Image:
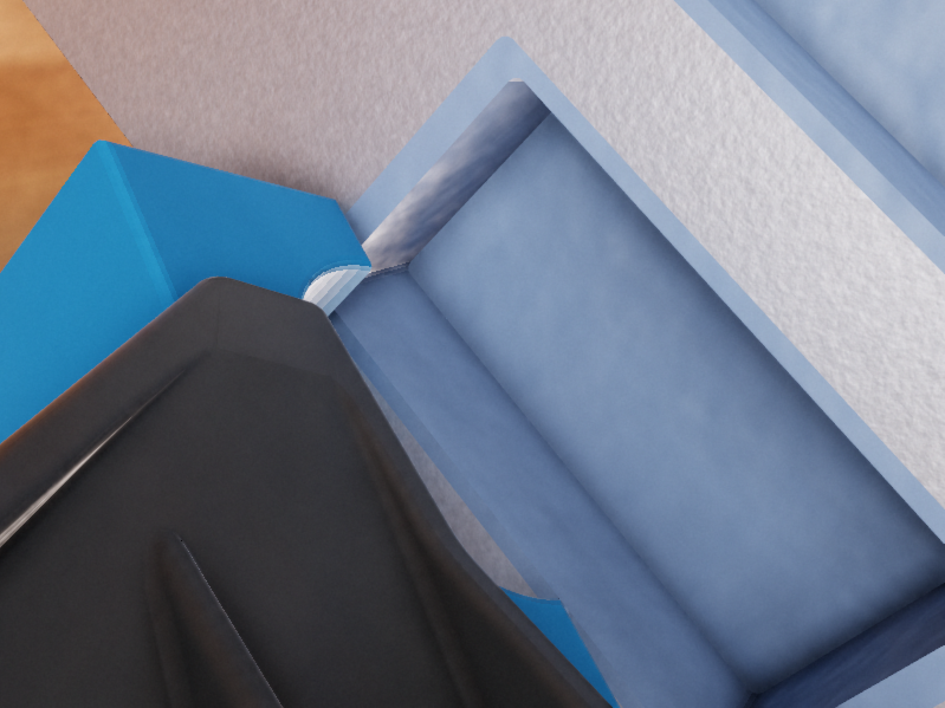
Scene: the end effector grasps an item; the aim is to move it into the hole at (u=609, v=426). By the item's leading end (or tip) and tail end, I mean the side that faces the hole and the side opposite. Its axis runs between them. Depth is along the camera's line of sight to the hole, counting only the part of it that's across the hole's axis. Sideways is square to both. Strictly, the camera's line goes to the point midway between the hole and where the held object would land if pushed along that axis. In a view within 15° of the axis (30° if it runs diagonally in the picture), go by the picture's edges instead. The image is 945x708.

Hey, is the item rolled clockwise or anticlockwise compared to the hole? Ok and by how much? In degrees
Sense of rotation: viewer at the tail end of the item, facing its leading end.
1° anticlockwise
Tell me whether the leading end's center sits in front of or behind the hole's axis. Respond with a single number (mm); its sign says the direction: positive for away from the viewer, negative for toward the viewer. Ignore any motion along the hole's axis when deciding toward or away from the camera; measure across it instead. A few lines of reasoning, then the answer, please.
Leading end at (364, 508), hole at (609, 426)
Gap along the axis ≈ 10.7 mm
Pushed straight in, it lands at (418, 476)
Its miss has a component of 187.8 px away from the viewer
Scale that way ≈ 8.42 px/mm
Offset = 187.8 / 8.42 = 22.3 mm
Answer: 22.3
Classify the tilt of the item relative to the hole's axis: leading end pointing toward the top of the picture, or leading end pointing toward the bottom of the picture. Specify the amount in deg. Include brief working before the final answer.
Leading end at (364, 508)
10 mm back along its center line: (292, 509)
If it were straight, that would be at (305, 541)
The difference has a component of 35.2 px toward the top of the picture
At about 10.91 px/mm, that's 35.2 / 10.91 = 3.2 mm
Its tail end leans asin(3.2 / 10) = 19° that way, so its leading end points toward the bottom of the picture
Answer: 19° down
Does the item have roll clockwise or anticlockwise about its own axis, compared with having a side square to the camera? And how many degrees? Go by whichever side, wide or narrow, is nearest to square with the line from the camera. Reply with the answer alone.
32° anticlockwise
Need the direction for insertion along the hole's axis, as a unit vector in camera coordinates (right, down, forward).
[0.56, -0.13, 0.82]
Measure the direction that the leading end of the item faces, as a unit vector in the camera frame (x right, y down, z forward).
[0.69, 0.14, 0.71]
